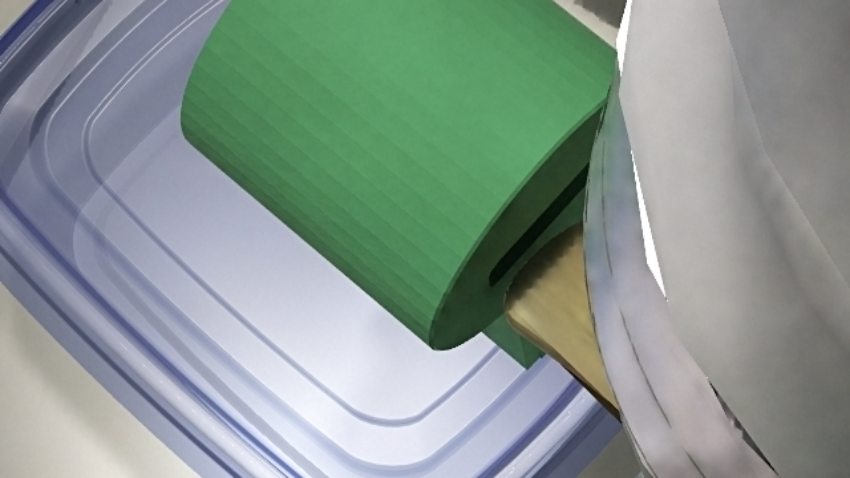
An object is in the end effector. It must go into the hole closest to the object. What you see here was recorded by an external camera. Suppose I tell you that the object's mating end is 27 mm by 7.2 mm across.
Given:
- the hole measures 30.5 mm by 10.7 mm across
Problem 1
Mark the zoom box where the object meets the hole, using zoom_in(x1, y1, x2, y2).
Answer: zoom_in(390, 110, 670, 390)
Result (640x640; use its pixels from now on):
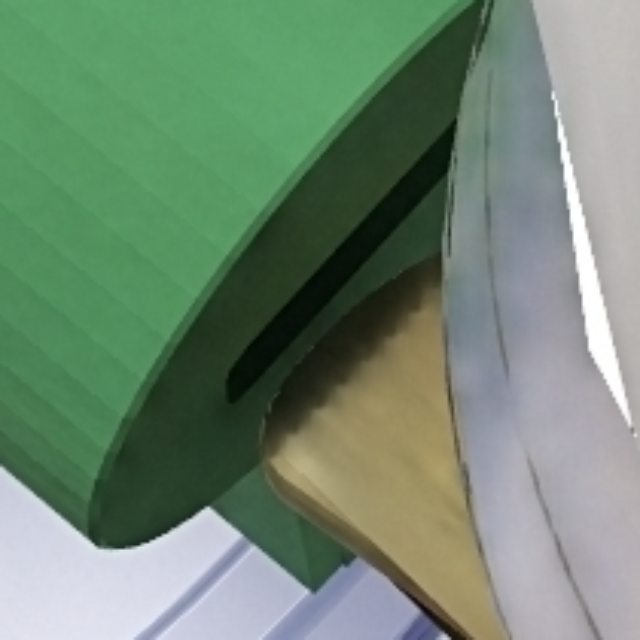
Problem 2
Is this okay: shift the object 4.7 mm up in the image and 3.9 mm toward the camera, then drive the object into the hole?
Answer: No. Tilt the object's back end 5° up in the image and 8° away from the camera, pivoting on its leading end. Then make that move, and push it straight in.
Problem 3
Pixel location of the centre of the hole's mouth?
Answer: (359, 246)
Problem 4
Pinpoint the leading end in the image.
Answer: (350, 319)
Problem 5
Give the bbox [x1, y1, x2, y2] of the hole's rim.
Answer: [224, 79, 491, 412]
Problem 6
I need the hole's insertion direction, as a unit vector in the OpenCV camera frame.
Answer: [-0.75, -0.62, 0.24]
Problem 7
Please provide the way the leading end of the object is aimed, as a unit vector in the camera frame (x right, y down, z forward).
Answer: [-0.64, -0.66, 0.38]
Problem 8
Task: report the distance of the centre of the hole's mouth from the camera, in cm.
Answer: 39.5 cm
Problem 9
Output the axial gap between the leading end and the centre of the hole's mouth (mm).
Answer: 2.3 mm
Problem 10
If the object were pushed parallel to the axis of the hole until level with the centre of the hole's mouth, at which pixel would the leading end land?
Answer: (328, 301)
